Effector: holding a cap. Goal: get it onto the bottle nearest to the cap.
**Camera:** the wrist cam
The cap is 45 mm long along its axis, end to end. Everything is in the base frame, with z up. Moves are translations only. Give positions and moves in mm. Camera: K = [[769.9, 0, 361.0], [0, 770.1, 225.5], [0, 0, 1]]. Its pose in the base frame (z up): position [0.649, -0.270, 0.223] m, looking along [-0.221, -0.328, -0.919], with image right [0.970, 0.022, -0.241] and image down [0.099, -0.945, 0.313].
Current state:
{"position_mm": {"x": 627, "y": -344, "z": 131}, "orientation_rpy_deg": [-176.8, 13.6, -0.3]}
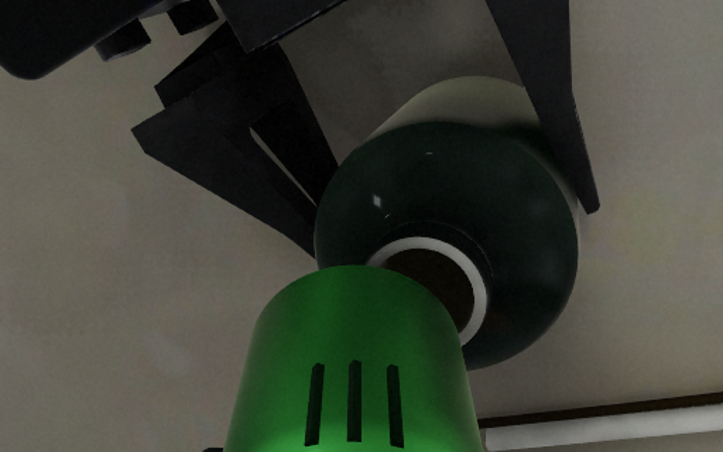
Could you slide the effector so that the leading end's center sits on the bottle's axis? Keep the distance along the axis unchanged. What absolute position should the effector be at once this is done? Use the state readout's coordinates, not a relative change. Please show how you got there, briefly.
Now at {"x": 627, "y": -344, "z": 131}
Move by {"x": 8, "y": 3, "z": 0}
x: 627 + 8 = 635
y: -344 + 3 = -341
z: 131 + 0 = 131
So: {"x": 635, "y": -341, "z": 131}

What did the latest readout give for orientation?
[-176.8, 13.6, -0.3]
